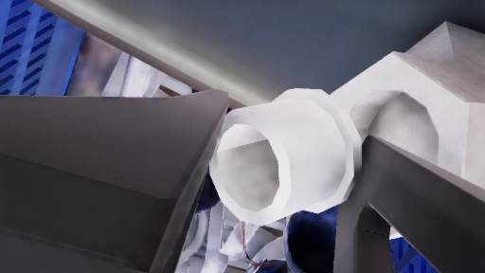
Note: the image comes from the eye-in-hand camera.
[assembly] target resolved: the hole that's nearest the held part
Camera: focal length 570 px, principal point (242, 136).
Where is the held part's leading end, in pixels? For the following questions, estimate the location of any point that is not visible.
(310, 149)

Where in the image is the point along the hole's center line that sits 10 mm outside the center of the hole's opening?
(356, 148)

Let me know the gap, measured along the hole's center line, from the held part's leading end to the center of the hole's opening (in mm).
20.0 mm

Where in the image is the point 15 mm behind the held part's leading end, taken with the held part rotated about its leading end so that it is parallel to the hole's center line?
(253, 151)

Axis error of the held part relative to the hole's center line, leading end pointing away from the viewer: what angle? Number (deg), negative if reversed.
1

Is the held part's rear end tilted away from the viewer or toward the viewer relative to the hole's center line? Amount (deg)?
toward, 1 degree

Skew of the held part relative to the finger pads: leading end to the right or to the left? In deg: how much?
right, 44 degrees

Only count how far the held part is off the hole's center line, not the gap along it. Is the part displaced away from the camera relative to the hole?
Yes
